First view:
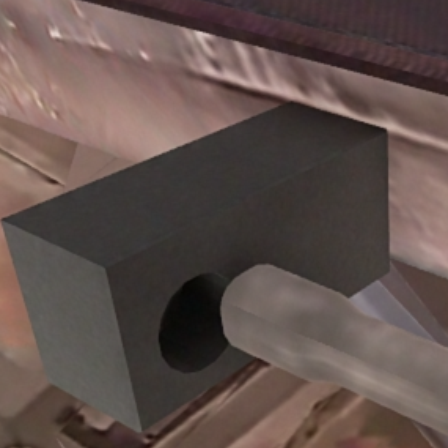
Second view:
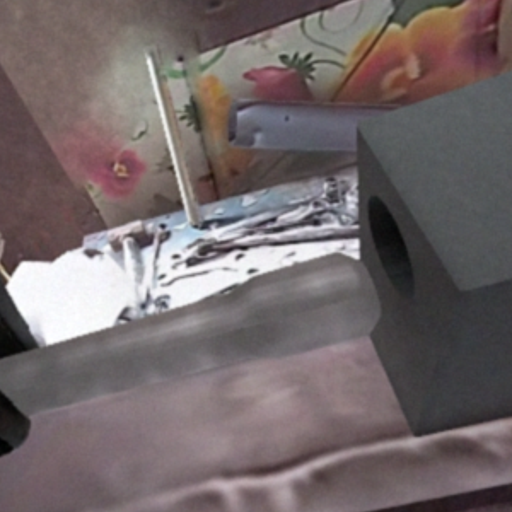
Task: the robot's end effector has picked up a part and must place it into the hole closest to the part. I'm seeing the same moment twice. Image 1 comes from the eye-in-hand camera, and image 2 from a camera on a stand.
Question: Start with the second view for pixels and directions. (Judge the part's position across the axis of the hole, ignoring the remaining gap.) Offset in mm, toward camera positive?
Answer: -3.5 mm
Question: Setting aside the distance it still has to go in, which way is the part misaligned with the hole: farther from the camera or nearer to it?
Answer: Farther
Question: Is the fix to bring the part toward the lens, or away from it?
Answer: Toward the lens, 3.5 mm.
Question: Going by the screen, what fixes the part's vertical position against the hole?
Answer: Bring it higher
